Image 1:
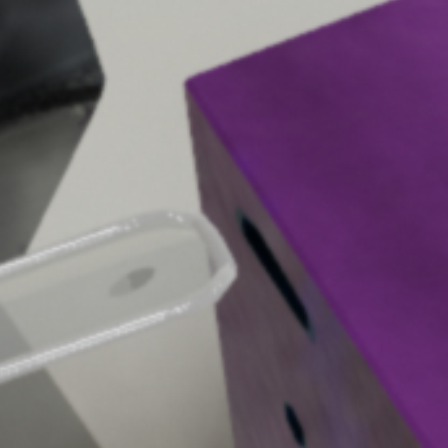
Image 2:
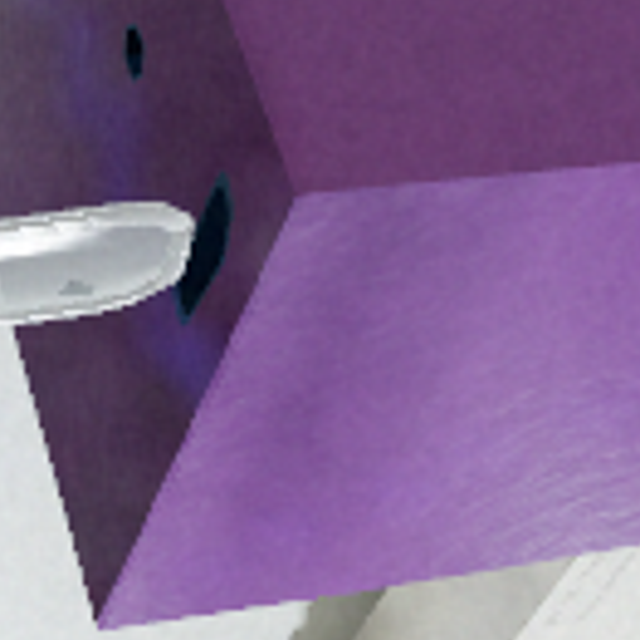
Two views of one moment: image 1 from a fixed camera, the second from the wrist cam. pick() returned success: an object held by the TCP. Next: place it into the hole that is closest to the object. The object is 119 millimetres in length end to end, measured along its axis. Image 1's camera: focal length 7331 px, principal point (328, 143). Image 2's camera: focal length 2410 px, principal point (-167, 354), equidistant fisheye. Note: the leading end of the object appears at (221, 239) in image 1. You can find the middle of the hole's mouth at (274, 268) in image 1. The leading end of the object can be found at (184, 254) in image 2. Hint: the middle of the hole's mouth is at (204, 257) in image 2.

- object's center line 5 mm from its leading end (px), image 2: (111, 263)
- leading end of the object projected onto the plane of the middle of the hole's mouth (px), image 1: (254, 226)
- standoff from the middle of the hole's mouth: 3 mm
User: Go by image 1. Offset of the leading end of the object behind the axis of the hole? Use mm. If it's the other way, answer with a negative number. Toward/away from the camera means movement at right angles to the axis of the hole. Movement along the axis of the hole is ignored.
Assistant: 1
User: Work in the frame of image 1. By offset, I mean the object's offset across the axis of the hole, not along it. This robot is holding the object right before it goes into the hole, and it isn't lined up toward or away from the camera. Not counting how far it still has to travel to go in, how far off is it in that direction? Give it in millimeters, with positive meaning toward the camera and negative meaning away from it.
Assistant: -1 mm
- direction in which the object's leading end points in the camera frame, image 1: [0.91, -0.33, 0.25]
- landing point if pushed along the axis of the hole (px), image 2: (223, 250)
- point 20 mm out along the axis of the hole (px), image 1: (30, 364)
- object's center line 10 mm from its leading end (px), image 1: (99, 284)
